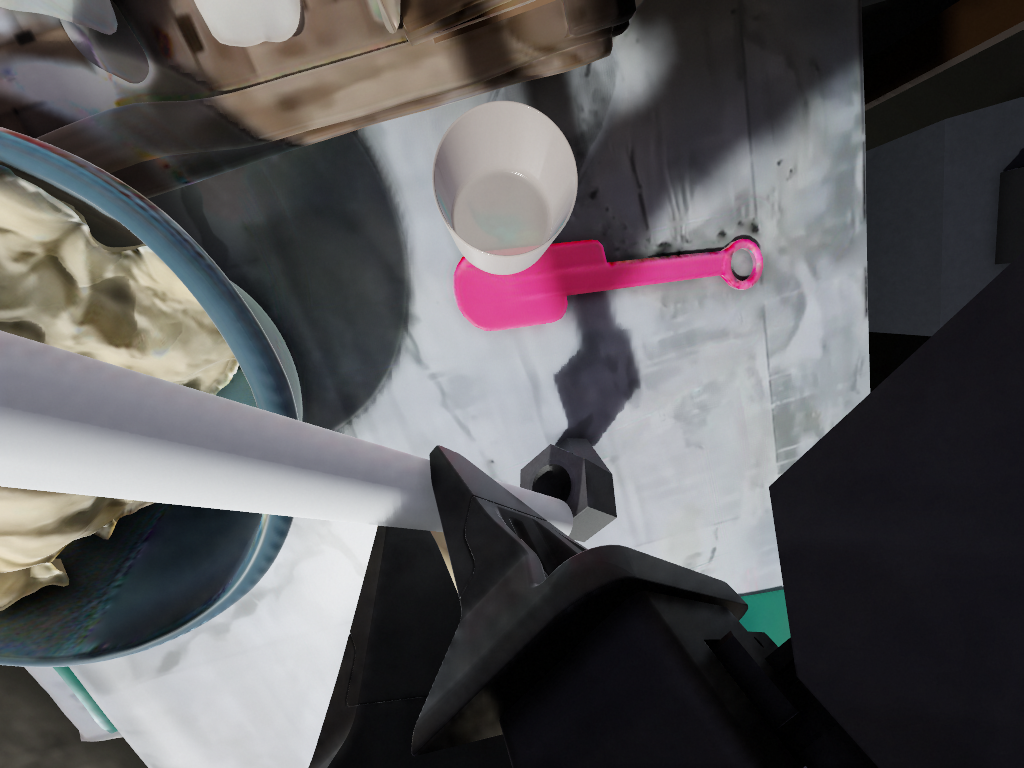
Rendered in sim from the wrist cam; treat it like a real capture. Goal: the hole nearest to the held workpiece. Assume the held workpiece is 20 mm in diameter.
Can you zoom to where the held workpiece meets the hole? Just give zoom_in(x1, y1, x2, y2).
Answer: zoom_in(480, 430, 660, 610)
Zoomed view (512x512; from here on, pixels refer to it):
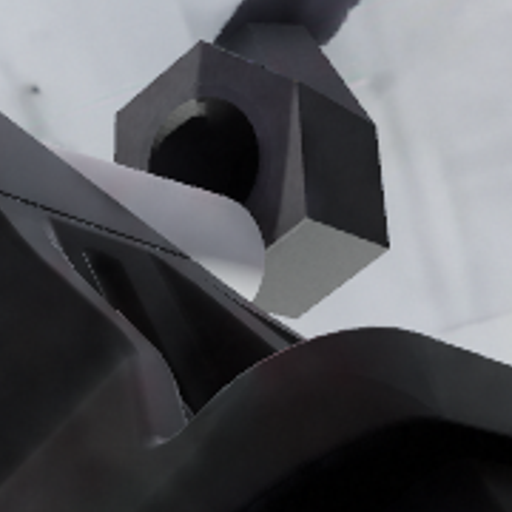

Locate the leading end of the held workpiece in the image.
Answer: (211, 257)

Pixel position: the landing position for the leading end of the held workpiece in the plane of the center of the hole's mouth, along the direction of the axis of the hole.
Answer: (221, 260)

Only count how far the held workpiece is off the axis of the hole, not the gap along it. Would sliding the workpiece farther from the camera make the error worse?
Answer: No

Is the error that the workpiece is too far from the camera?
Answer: No

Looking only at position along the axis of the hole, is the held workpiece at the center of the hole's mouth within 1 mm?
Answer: No

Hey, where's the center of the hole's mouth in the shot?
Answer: (202, 160)

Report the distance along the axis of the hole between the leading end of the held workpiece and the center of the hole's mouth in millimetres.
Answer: 3.2 mm

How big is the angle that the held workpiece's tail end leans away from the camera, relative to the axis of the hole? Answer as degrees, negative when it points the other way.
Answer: -2

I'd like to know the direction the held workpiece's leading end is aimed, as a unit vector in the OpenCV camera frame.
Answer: [0.58, 0.39, 0.72]
